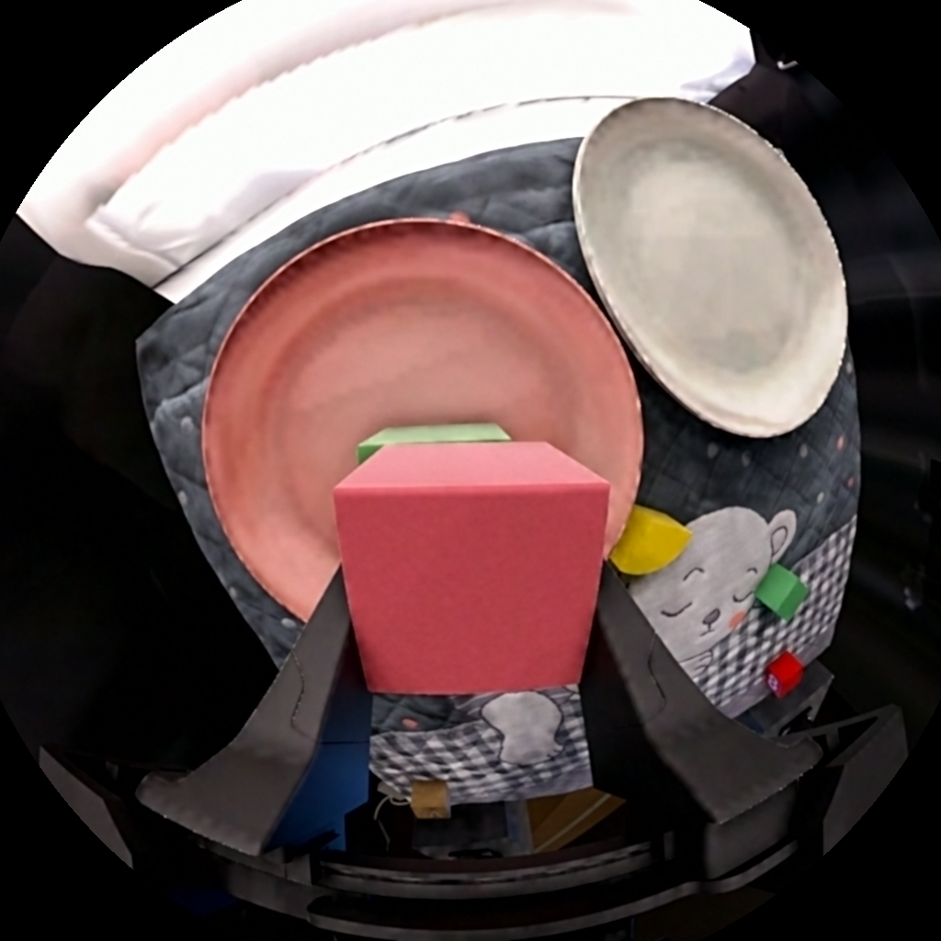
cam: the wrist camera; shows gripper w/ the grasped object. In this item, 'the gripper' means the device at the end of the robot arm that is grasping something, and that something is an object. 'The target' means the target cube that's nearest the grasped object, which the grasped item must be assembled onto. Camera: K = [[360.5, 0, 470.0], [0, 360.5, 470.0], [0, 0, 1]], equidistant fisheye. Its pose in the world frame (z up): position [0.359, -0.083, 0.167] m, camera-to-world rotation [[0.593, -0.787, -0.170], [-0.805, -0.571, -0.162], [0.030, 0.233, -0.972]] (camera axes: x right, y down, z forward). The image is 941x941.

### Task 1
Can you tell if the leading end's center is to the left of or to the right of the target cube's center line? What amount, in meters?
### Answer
0.0097 m right
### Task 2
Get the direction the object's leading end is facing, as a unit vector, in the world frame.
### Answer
[-0.01, 0.00, -1.00]
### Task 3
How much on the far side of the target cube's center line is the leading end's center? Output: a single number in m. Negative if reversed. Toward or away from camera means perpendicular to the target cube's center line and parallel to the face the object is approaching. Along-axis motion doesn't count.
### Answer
-0.0009
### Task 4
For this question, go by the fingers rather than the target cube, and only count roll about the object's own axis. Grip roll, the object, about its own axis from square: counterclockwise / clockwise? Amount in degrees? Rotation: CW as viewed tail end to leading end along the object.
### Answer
1° clockwise
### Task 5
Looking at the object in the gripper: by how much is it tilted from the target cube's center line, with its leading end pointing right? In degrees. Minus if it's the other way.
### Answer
0
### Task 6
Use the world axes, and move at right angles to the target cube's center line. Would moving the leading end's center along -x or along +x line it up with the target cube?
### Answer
-x
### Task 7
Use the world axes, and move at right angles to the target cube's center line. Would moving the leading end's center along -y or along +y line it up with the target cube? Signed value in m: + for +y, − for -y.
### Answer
0.0077
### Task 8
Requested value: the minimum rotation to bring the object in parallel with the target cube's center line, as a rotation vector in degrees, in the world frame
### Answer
[0, -1, 0]
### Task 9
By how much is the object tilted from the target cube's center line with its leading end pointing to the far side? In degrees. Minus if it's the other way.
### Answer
0
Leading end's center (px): (467, 519)
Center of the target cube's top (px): (437, 517)
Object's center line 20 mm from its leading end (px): (469, 546)
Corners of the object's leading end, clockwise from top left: (384, 444), (546, 441), (538, 583), (396, 587)
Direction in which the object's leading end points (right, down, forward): [-0.04, -0.23, 0.97]
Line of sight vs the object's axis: 21°
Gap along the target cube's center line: 0.0032 m
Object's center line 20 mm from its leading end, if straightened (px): (468, 547)
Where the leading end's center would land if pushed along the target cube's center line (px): (466, 516)
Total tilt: 1°
